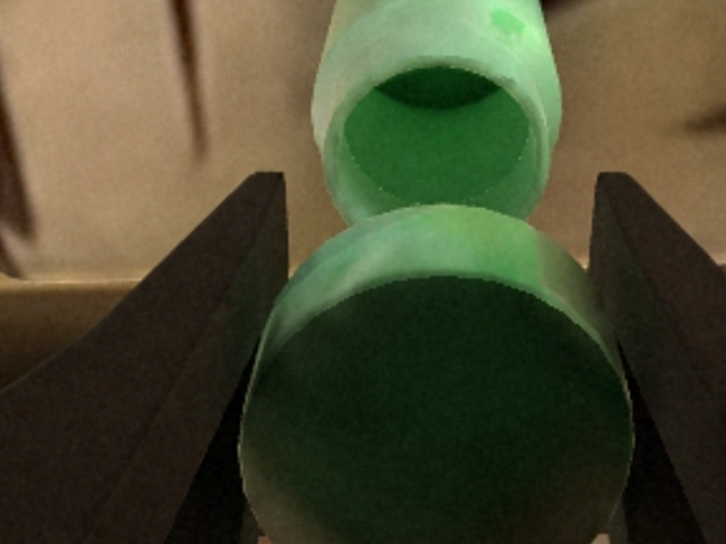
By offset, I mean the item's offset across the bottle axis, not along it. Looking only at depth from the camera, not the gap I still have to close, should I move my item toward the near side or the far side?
Toward the near side.
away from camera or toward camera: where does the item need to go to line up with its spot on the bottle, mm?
toward camera, 2.1 mm
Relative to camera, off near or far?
Far
